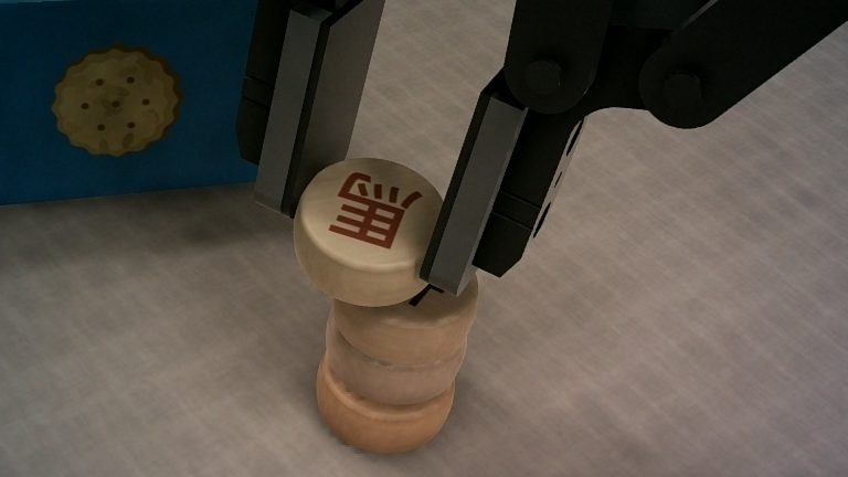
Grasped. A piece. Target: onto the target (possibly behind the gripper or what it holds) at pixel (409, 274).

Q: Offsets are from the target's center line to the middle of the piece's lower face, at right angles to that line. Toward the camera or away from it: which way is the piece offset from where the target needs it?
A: Toward
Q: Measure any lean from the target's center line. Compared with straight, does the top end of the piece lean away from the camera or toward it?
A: toward
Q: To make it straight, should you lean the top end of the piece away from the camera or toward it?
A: away
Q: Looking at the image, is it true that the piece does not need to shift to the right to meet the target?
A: No
